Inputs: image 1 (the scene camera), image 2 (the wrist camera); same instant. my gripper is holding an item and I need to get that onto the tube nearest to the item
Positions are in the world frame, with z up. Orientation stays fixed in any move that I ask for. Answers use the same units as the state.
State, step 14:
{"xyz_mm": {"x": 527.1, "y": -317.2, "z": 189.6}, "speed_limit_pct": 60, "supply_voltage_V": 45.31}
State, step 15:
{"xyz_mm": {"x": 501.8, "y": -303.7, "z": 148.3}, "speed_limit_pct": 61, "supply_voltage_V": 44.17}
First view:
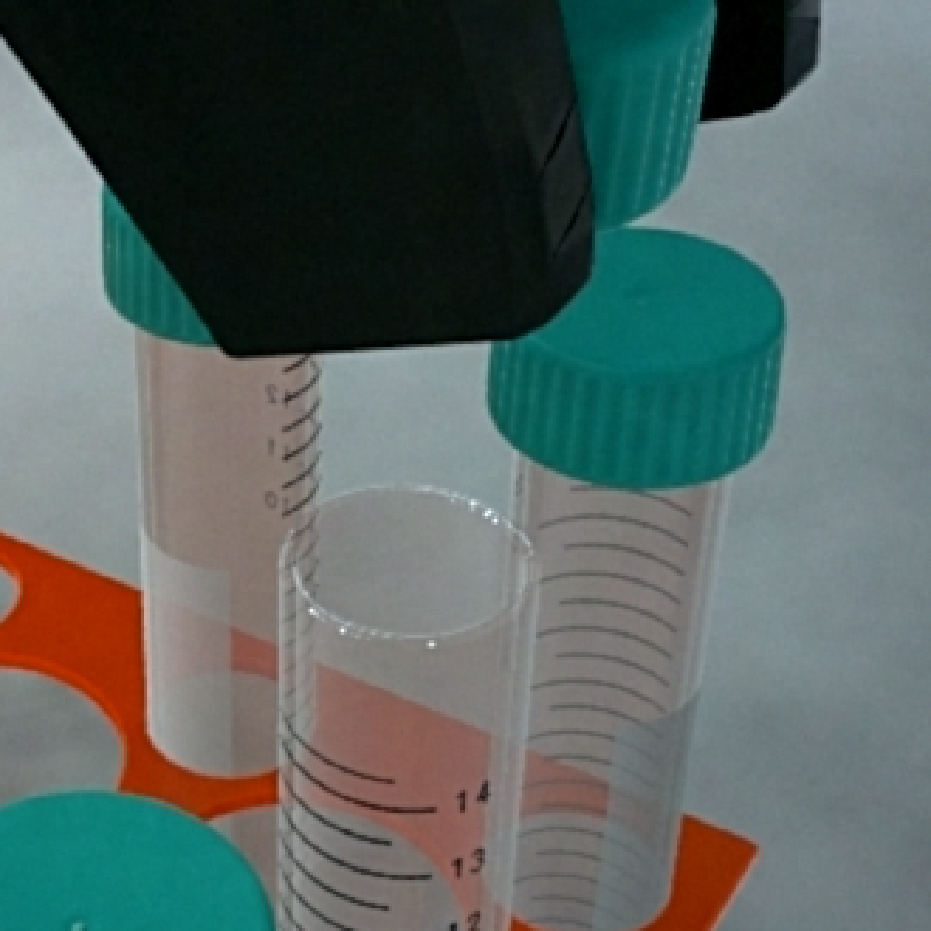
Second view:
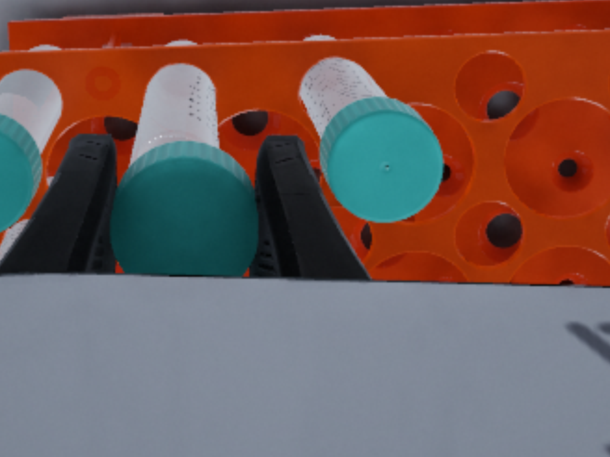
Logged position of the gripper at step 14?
{"x": 527.1, "y": -317.2, "z": 189.6}
